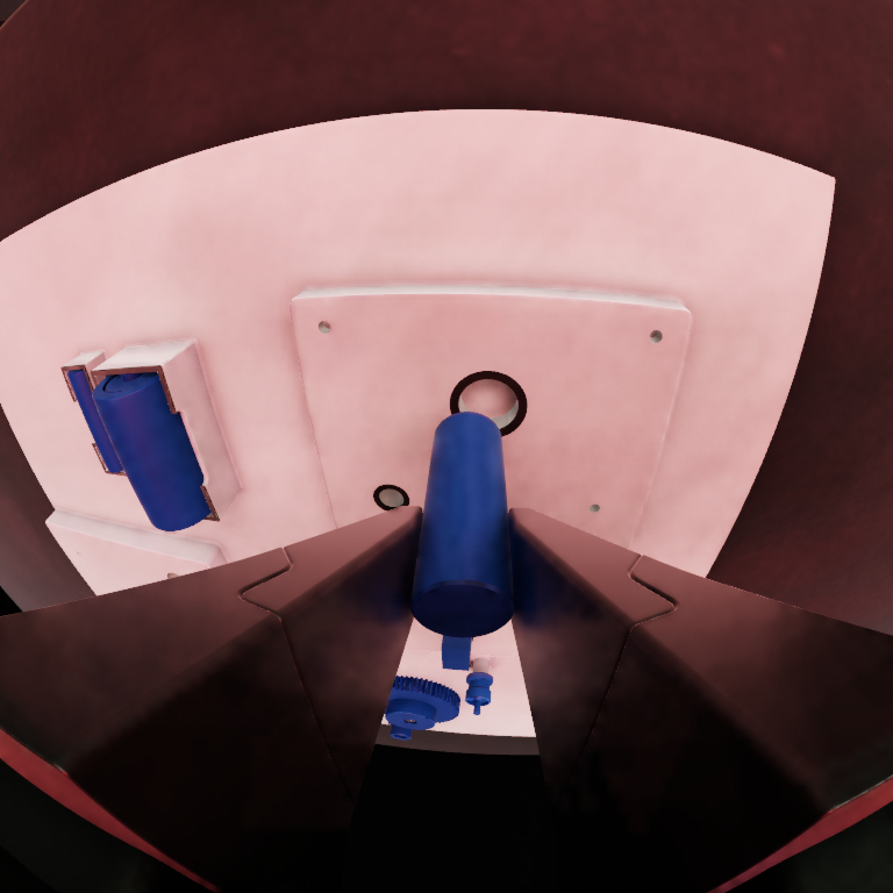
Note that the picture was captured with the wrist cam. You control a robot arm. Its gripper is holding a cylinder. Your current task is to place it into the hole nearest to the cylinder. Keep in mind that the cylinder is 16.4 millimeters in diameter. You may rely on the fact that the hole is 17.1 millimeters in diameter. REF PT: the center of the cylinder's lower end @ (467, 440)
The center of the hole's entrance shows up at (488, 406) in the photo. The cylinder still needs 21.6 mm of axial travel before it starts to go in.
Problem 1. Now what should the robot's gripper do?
Tilt the cylinder's rear end 3.4° to the left, pivoting on its leading end. Shift the cylinder 4.5 mm to the right and 2.3 mm further from the camera. Then guide it straight in.
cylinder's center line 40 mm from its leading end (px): (463, 570)
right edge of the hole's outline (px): (518, 409)
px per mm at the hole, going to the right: 3.5
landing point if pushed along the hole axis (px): (473, 397)
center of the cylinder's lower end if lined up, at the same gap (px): (485, 449)
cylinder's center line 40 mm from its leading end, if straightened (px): (449, 569)
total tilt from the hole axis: 3.4°
